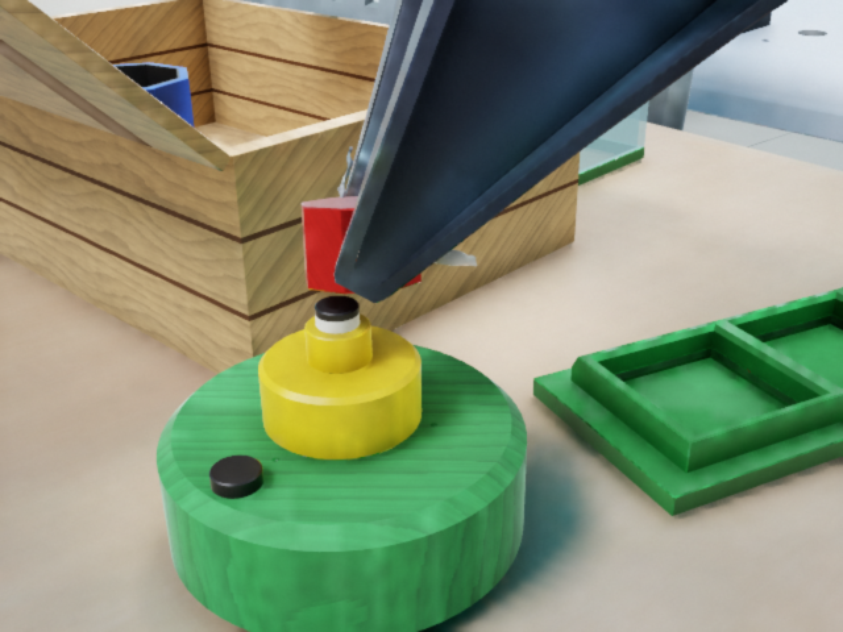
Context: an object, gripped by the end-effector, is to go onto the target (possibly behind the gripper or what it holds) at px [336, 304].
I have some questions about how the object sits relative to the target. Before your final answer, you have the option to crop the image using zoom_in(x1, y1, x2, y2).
zoom_in(310, 210, 470, 370)
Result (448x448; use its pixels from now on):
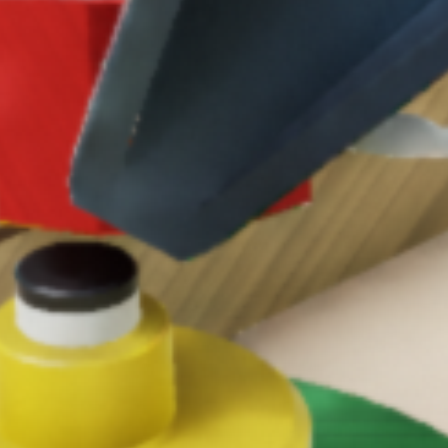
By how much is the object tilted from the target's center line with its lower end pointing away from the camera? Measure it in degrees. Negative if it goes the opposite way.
-13.8
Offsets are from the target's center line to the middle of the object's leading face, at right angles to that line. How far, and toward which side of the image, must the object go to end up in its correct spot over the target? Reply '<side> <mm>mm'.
left 5mm
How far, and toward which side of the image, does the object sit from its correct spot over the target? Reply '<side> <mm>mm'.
right 5mm
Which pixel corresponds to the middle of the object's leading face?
[148, 206]
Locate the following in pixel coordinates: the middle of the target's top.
[75, 265]
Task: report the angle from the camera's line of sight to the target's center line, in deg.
64.3°
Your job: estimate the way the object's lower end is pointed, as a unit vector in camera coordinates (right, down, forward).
[0.03, 0.97, 0.22]
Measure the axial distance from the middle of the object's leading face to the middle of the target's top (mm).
3 mm
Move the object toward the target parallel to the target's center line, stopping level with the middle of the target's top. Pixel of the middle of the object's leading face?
[150, 250]
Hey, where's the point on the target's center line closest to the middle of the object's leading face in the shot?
[73, 221]
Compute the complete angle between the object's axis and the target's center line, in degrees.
13.8°
